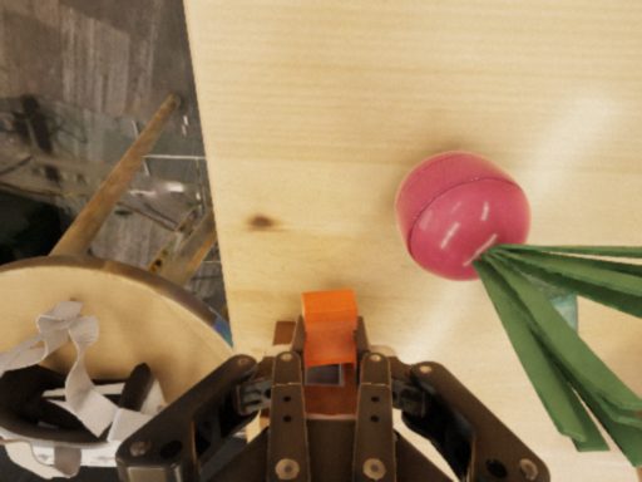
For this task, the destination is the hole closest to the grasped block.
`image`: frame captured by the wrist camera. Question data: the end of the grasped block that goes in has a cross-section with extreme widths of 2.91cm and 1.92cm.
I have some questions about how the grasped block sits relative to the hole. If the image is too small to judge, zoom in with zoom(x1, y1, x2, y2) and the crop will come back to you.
zoom(250, 250, 390, 390)
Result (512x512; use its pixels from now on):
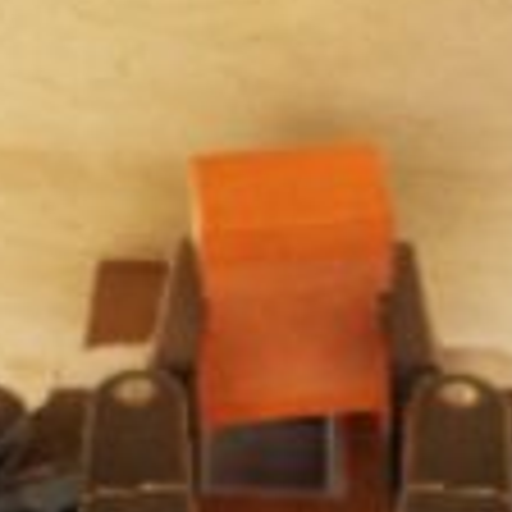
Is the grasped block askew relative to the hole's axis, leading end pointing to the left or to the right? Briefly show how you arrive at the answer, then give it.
Leading end at (293, 374)
30 mm back along its center line: (294, 223)
If it were straight, that would be at (306, 235)
The difference has a component of 11.9 px to the left
At about 6.82 px/mm, that's 11.9 / 6.82 = 1.7 mm
Its tail end leans asin(1.7 / 30) = 3° that way, so its leading end points to the right
Answer: right
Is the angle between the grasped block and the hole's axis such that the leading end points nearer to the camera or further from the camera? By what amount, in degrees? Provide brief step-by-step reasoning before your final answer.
Leading end at (293, 374)
30 mm back along its center line: (294, 223)
If it were straight, that would be at (306, 235)
The difference has a component of 12.3 px further from the camera
At about 4.8 px/mm, that's 12.3 / 4.8 = 2.6 mm
Its tail end leans asin(2.6 / 30) = 5° that way, so its leading end points nearer to the camera
Answer: nearer, 5°
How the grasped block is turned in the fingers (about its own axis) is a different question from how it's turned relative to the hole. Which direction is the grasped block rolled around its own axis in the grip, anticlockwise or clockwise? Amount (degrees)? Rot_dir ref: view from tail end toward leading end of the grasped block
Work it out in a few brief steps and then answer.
Across its leading end, its midline runs from (204, 382) to (382, 366)
Square in the fingers, that would run from (204, 372) to (384, 375)
So it's rolled about 8° anticlockwise
Answer: anticlockwise, 8°
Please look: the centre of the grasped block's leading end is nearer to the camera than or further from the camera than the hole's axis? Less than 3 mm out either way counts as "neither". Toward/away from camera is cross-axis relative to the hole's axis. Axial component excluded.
further
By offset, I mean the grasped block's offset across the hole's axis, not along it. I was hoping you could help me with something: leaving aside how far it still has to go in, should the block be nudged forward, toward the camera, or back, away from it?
forward
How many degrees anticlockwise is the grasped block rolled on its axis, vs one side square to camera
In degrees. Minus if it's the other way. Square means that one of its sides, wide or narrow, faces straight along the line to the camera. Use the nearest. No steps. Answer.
8
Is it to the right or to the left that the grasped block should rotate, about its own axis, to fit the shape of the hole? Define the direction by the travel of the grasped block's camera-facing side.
left
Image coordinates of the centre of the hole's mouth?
(235, 423)
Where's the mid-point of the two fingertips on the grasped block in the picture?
(298, 288)
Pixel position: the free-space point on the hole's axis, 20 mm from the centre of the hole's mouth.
(239, 336)
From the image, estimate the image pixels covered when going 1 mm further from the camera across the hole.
5.3
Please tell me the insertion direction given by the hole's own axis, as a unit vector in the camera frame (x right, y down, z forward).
[-0.05, 0.85, 0.52]
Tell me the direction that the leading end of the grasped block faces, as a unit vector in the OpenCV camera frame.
[0.01, 0.90, 0.45]
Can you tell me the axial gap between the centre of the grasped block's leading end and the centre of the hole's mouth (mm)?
7.1 mm
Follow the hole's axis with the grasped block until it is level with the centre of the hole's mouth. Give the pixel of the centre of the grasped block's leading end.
(291, 404)
